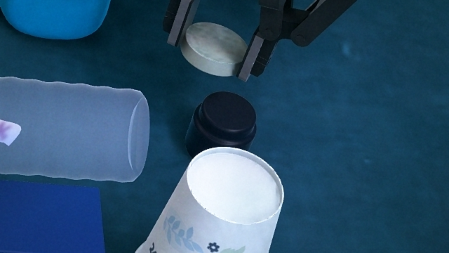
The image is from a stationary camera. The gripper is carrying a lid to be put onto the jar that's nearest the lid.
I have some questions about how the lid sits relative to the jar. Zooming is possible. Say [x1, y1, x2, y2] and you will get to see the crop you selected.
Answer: [90, 0, 310, 220]
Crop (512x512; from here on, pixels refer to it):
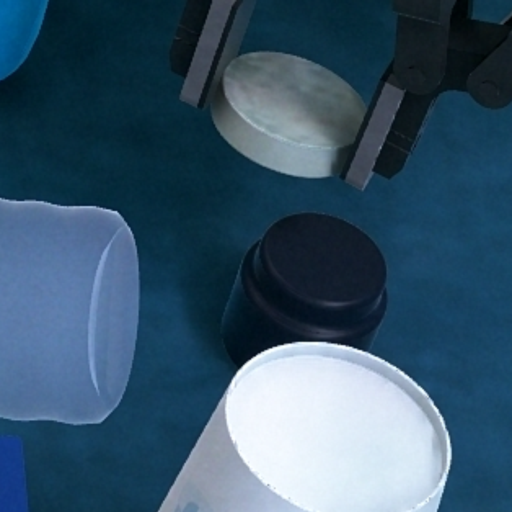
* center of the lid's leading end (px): (283, 129)
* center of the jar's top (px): (325, 256)
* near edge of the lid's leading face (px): (268, 170)
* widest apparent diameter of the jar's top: 130 px
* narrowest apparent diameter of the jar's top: 89 px
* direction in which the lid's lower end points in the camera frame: [-0.32, 0.75, 0.58]
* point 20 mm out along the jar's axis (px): (345, 203)
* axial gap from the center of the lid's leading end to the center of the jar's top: 29.3 mm
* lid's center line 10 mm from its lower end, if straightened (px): (293, 101)
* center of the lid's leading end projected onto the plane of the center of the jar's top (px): (255, 209)

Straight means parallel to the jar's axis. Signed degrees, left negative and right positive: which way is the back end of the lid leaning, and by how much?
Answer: +1.8°

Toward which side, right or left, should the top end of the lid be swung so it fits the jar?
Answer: left

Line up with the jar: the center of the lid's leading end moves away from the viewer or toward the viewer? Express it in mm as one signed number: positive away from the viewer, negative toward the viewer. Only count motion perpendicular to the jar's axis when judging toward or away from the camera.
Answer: -7.8

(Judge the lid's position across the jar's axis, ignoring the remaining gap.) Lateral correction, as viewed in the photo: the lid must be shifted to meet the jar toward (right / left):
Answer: Right

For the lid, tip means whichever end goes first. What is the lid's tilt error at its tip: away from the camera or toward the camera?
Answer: The tip is off by 8.3° toward the camera.
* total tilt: 8.5°
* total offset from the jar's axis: 23.0 mm
